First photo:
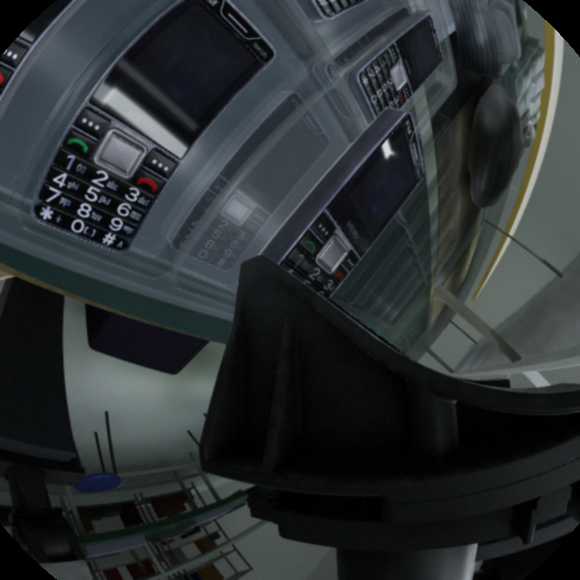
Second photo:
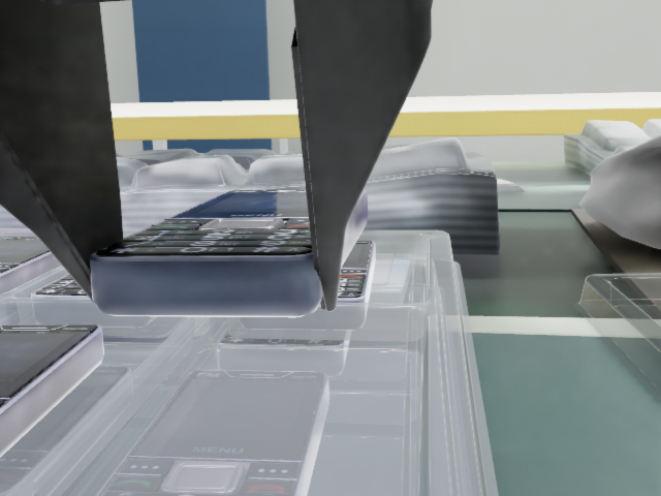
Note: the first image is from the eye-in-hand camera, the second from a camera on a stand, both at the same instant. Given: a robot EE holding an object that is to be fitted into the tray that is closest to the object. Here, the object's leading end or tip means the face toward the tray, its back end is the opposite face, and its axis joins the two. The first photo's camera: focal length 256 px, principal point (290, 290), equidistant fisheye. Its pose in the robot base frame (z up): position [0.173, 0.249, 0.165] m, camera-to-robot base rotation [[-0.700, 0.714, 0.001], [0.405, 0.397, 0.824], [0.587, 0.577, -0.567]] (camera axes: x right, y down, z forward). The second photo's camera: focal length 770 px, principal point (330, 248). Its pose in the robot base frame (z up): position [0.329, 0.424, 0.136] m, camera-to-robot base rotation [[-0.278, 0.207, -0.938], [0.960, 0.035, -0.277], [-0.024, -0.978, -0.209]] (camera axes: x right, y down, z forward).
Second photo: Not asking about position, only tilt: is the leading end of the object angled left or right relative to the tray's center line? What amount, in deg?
right, 0.4°

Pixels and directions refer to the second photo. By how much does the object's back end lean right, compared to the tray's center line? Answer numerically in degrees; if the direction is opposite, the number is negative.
-0.4

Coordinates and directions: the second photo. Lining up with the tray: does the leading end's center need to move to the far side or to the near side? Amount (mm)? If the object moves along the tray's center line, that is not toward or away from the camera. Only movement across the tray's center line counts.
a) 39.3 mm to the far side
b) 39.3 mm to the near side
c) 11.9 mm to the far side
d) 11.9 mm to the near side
d

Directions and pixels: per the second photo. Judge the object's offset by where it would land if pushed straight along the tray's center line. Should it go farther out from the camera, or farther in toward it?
Farther in toward the camera, 11.9 mm.

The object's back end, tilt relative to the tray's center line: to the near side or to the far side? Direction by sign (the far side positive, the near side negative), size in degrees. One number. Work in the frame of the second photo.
1.1

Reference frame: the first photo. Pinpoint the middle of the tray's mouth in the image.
(294, 211)

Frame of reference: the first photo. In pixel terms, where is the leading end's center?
(336, 211)

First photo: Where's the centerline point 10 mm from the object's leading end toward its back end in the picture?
(351, 219)

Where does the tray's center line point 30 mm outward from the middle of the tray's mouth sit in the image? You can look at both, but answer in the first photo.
(328, 234)

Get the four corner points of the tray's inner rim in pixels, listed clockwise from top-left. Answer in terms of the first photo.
(338, 82), (379, 171), (261, 315), (169, 283)

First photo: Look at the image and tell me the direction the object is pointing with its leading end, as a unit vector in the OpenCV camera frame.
[-0.59, -0.56, 0.58]

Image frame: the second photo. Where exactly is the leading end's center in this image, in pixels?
(261, 263)

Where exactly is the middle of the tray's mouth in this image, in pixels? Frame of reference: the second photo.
(283, 377)

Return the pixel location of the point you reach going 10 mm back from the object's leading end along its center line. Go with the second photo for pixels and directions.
(260, 228)

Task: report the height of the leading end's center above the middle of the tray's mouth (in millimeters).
30.3 mm

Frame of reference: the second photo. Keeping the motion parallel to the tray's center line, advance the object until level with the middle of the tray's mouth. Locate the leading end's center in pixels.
(266, 363)

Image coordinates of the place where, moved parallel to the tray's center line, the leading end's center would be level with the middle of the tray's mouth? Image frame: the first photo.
(299, 191)

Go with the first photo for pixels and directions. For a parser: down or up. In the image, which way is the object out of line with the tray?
up

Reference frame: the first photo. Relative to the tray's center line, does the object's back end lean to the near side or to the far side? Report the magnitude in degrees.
near side, 0.4°
